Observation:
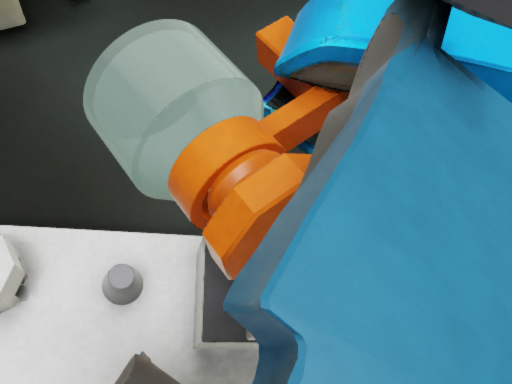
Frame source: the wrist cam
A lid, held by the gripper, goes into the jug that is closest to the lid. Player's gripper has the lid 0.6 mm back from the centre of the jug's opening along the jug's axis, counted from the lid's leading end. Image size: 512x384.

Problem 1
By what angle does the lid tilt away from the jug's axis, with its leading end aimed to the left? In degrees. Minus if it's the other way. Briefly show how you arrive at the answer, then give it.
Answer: Leading end at x=242, y=180
10 mm back along its center line: x=260, y=201
If it were straight, that would be at x=260, y=201
The difference has a component of 0.2 px to the left
At about 3.12 px/mm, that's 0.2 / 3.12 = 0.1 mm
Its rear end leans asin(0.1 / 10) = 1° that way, so its leading end points to the right
Final answer: -1
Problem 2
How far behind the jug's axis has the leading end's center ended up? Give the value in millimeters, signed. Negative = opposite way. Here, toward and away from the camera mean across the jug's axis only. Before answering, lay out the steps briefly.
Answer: Leading end at x=242, y=180, jug at x=240, y=188
Gap along the axis ≈ 0.6 mm
Pushed straight in, it lands at x=241, y=179
Its miss has a component of 6.4 px toward the viewer
Scale that way ≈ 1.37 px/mm
Offset = 6.4 / 1.37 = 4.7 mm
Final answer: -4.7
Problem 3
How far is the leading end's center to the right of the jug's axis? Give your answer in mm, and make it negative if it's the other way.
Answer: 2.1
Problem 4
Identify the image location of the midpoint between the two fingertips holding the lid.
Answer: x=277, y=221
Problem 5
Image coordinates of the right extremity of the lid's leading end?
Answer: x=275, y=152
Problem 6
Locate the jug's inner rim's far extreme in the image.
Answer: x=253, y=203
